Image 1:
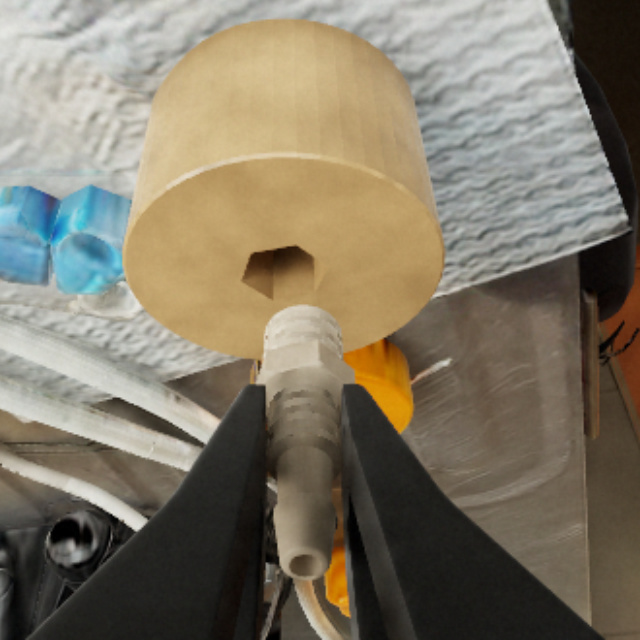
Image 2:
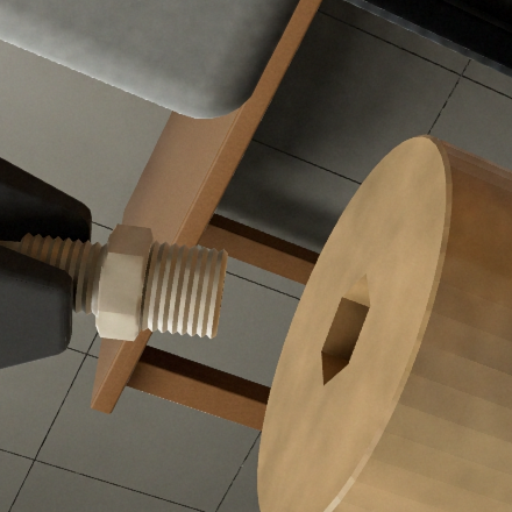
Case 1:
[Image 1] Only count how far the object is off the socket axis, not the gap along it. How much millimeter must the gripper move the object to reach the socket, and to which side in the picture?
3.3 mm to the left

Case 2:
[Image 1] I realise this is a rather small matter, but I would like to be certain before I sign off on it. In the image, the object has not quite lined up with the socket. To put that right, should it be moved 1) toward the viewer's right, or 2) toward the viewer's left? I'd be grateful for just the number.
2

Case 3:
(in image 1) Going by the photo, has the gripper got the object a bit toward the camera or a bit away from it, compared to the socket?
A bit toward the camera, 5.3 mm.

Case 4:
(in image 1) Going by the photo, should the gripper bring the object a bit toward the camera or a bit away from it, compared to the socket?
A bit away from the camera, 5.3 mm.

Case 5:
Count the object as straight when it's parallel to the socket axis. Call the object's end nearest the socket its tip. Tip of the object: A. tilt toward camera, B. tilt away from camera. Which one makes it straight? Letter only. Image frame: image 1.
A

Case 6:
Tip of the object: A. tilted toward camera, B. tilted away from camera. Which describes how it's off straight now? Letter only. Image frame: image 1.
B
